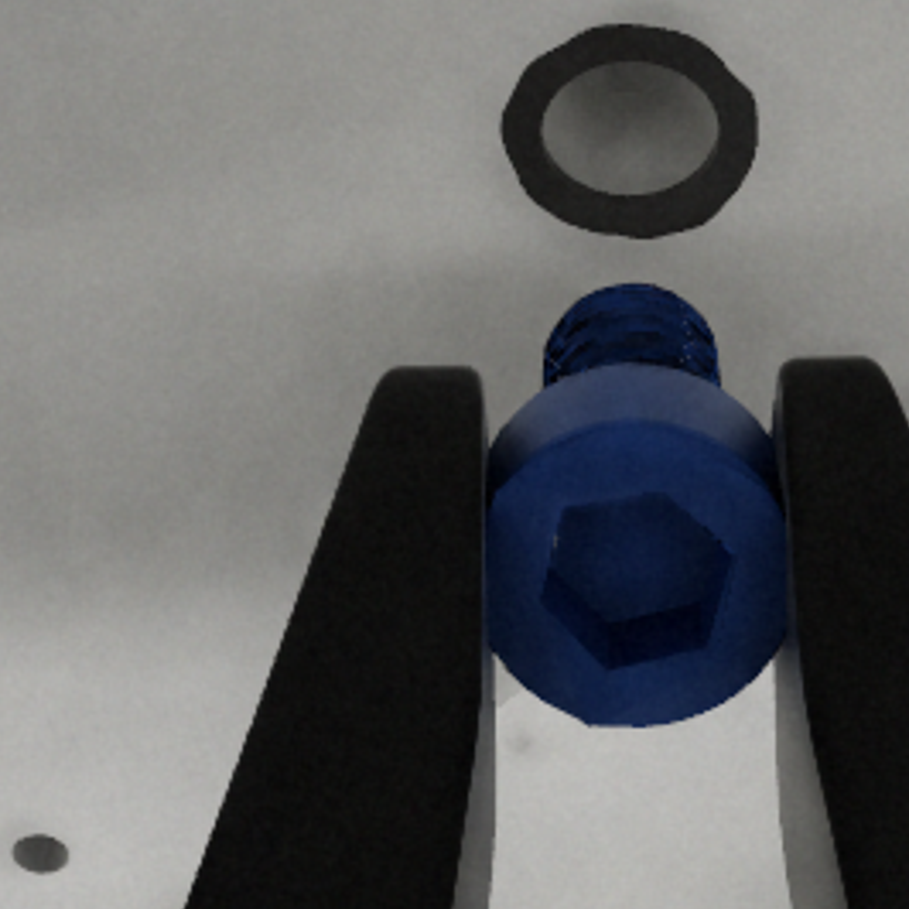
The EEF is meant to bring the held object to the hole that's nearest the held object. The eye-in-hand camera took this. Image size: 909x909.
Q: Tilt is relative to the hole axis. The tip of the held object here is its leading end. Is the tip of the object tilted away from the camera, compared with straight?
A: Yes

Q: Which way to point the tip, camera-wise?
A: Toward the camera.

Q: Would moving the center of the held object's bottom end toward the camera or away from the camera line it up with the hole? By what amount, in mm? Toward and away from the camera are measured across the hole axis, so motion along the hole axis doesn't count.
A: Toward, 2.5 mm

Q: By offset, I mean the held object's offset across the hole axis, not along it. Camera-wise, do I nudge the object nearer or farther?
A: nearer

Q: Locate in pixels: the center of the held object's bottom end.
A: [631, 363]

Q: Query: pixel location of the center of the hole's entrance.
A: [630, 134]

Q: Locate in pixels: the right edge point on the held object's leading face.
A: [719, 361]

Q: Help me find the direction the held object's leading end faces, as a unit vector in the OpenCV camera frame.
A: [0.00, -0.28, 0.96]

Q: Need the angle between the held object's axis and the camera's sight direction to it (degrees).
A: 17 degrees

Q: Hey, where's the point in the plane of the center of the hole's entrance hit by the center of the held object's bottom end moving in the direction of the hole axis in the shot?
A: [627, 175]
